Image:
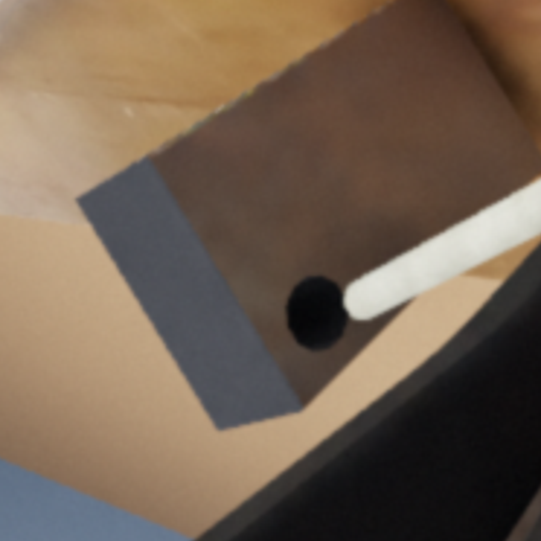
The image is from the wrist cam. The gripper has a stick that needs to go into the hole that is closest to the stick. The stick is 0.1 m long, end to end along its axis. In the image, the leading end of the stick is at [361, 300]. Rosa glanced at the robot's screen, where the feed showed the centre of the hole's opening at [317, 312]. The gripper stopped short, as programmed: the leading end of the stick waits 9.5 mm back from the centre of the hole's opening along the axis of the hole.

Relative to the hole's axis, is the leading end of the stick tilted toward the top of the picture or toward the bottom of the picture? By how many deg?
5° down
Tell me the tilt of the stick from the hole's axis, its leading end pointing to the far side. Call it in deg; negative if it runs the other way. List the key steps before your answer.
If it were straight, the stick would be seen about 35° from end-on
It's seen about 32° from end-on
Its tail end leans 35 - 32 = 3° to the near side, so its leading end points to the far side
=> 3
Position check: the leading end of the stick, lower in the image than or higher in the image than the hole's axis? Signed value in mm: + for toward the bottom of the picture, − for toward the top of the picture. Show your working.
Leading end at [361, 300], hole at [317, 312]
Gap along the axis ≈ 9.5 mm
Pushed straight in, it lands at [320, 314]
Its miss has a component of 2.1 px toward the bottom of the picture
Scale that way ≈ 8.13 px/mm
Offset = 2.1 / 8.13 = 0.3 mm
=> 0.3
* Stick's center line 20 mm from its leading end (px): [448, 254]
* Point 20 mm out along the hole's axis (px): [408, 282]
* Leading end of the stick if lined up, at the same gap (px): [359, 298]
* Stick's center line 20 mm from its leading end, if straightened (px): [460, 267]
